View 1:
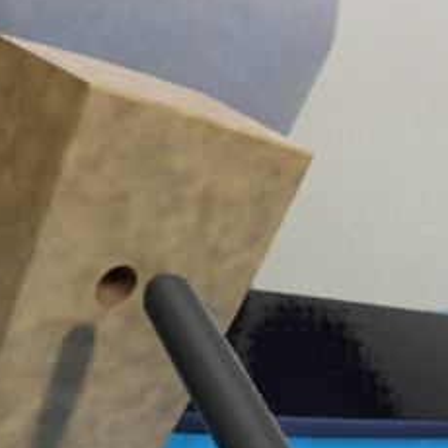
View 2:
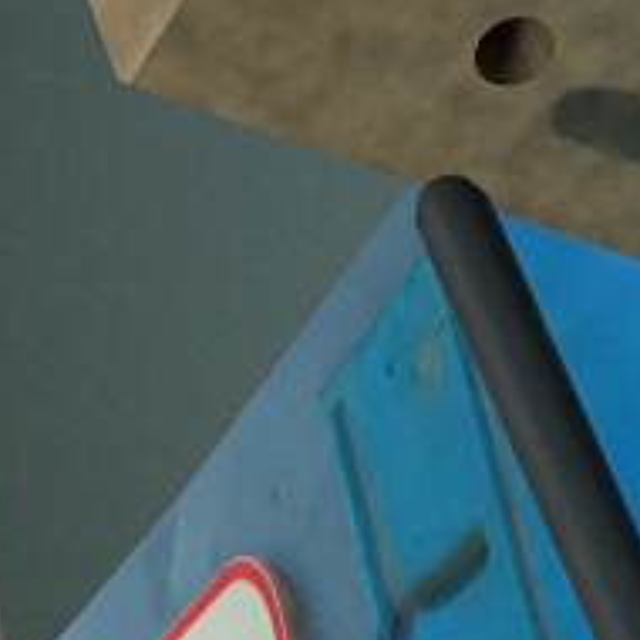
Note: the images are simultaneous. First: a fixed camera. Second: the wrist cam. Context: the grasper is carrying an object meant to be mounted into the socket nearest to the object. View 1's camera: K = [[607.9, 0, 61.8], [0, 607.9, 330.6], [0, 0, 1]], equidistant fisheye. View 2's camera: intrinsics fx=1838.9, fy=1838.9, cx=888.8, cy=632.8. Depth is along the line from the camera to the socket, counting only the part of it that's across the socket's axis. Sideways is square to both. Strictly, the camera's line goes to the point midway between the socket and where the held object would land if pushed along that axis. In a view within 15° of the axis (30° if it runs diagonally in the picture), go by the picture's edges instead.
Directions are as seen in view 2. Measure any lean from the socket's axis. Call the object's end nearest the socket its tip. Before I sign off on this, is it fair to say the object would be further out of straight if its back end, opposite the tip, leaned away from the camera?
Yes
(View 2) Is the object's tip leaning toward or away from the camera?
It's leaning toward the camera.
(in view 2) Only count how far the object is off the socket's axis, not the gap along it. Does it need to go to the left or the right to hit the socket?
right
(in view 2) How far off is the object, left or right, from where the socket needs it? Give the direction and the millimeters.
10 mm left
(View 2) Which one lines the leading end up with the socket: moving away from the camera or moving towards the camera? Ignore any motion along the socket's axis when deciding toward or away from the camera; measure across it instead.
away
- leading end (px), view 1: (158, 282)
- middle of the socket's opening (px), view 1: (116, 286)
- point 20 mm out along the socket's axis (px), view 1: (196, 371)
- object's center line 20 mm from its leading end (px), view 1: (232, 411)
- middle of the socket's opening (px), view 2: (515, 51)
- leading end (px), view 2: (440, 183)
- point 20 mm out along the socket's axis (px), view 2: (599, 214)
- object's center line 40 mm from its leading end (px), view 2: (632, 621)
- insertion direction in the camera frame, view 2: [-0.43, -0.79, 0.44]
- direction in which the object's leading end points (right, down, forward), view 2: [-0.42, -0.88, 0.24]
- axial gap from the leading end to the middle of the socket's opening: 13 mm
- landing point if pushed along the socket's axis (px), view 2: (388, 72)
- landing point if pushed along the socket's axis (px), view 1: (103, 229)
